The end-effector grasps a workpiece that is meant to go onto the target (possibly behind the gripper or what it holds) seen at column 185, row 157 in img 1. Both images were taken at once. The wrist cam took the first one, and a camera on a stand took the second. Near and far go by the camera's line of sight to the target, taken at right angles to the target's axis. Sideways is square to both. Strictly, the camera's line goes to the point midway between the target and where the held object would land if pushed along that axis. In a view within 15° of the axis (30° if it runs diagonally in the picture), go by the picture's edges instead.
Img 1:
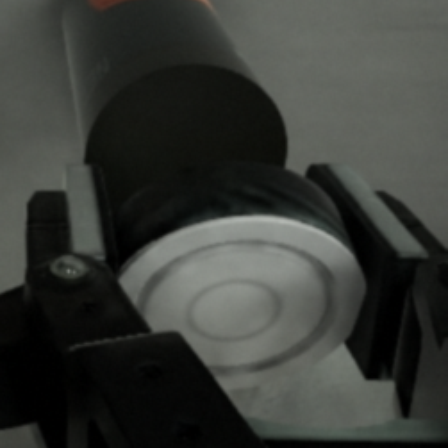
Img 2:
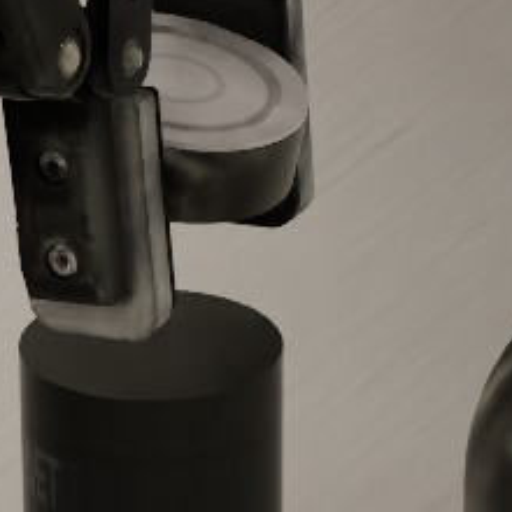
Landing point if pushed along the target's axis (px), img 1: (186, 165)
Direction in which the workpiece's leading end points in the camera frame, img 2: [-0.15, 0.84, 0.53]
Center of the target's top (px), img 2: (150, 343)
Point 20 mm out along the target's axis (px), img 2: (149, 221)
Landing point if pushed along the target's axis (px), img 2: (161, 344)
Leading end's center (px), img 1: (218, 252)

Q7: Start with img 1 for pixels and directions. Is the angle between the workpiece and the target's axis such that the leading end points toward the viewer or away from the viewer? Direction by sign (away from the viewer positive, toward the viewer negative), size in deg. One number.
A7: -11

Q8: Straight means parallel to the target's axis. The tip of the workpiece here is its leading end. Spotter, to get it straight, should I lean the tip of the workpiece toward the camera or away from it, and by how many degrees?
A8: Away from the camera, 11°

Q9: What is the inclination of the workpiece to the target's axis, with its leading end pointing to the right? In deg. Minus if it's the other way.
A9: 5

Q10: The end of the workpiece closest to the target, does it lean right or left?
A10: It leans right.
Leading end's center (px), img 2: (159, 153)

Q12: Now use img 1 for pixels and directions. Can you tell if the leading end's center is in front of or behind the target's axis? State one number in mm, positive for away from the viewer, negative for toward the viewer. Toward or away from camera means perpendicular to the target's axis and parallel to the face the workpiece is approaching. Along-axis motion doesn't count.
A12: 1.6

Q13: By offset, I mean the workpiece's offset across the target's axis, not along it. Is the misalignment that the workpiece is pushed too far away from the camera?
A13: Yes
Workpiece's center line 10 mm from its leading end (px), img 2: (171, 94)
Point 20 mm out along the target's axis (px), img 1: (205, 210)
